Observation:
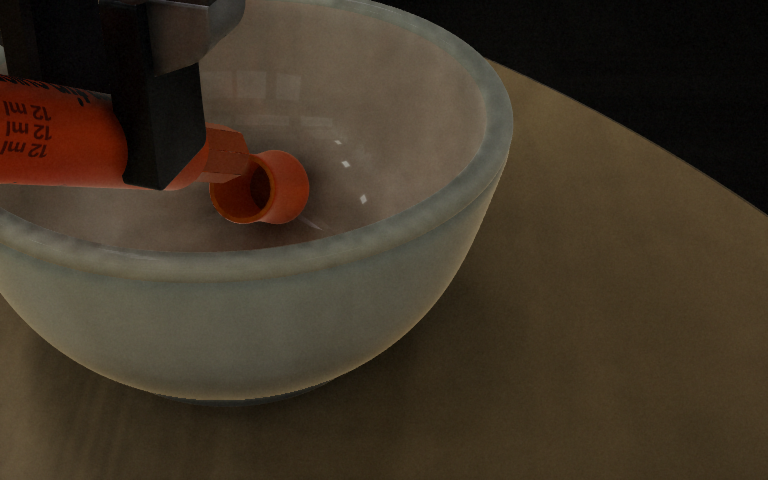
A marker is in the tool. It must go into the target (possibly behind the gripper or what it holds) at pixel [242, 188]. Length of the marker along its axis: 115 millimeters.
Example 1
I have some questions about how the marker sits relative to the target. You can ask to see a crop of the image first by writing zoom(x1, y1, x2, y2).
zoom(120, 30, 340, 250)
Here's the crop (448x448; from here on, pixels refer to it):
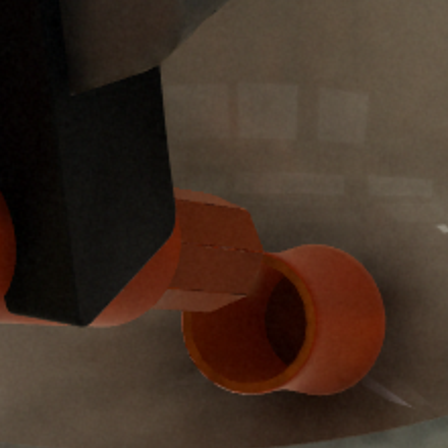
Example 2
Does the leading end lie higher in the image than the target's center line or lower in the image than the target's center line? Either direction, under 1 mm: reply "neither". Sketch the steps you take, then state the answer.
Leading end at (209, 253), target at (248, 322)
Gap along the axis ≈ 20.0 mm
Pushed straight in, it lands at (267, 255)
Its miss has a component of 67.5 px toward the top of the picture
Scale that way ≈ 8.23 px/mm
Offset = 67.5 / 8.23 = 8.2 mm
Answer: higher
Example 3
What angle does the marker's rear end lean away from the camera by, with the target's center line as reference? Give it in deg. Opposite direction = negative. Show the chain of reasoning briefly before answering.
If it were straight, the marker would be seen about 21° from end-on
It's seen about 24° from end-on
Its rear end leans 24 - 21 = 3° further from the camera, so its leading end points nearer to the camera
Answer: 3
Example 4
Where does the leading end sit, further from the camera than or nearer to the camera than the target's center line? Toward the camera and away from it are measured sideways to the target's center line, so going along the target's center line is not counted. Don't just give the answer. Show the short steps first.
Leading end at (209, 253), target at (248, 322)
Gap along the axis ≈ 20.0 mm
Pushed straight in, it lands at (267, 255)
Its miss has a component of 19.7 px nearer to the camera
Scale that way ≈ 7.79 px/mm
Offset = 19.7 / 7.79 = 2.5 mm
Answer: nearer
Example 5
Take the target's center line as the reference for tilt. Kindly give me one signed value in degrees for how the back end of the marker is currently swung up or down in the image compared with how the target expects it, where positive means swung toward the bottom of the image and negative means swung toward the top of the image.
-2°
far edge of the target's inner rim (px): (190, 322)
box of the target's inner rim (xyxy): [191, 262, 306, 383]
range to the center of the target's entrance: 32.0 cm
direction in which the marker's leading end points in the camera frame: [0.29, -0.02, 0.96]
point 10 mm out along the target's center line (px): (219, 323)
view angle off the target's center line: 20 degrees
